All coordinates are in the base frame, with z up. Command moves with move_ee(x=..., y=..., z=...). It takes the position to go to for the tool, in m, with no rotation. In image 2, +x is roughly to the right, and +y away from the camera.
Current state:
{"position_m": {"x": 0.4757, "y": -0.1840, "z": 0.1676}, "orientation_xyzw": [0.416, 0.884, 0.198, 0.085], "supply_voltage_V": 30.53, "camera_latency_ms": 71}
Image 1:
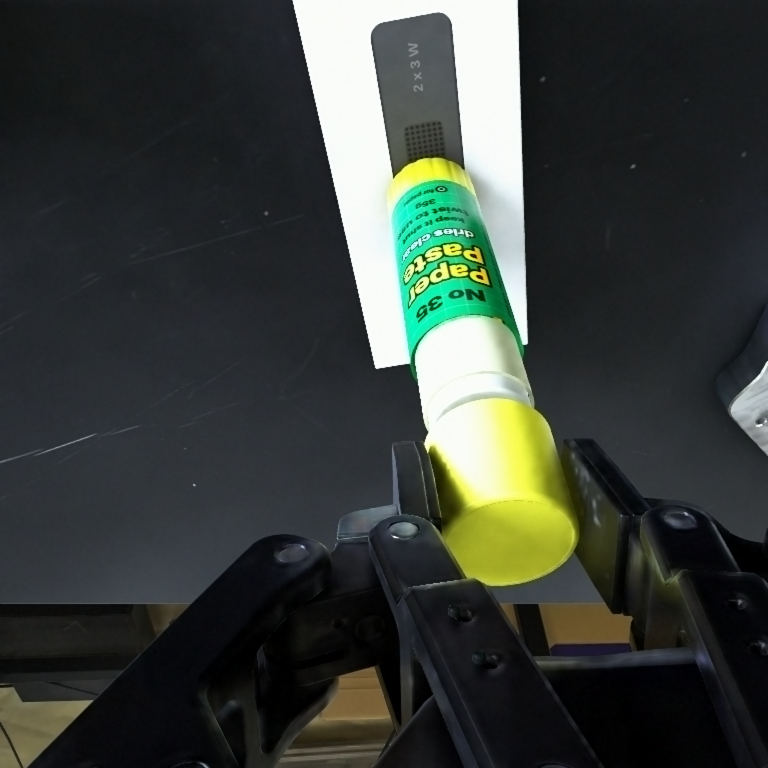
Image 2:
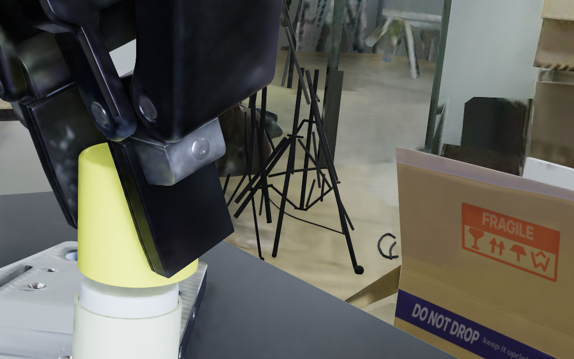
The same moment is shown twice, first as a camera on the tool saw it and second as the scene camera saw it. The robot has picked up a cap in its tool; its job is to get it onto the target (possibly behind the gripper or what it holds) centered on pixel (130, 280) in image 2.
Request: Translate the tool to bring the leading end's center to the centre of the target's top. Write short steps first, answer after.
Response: Now at {"x": 0.4757, "y": -0.1840, "z": 0.1676}
Move by {"x": -0.0017, "y": -0.0025, "z": -0.0037}
x: 0.4757 - 0.0017 = 0.4740
y: -0.1840 - 0.0025 = -0.1865
z: 0.1676 - 0.0037 = 0.1639
Answer: move_ee(x=0.4740, y=-0.1865, z=0.1639)
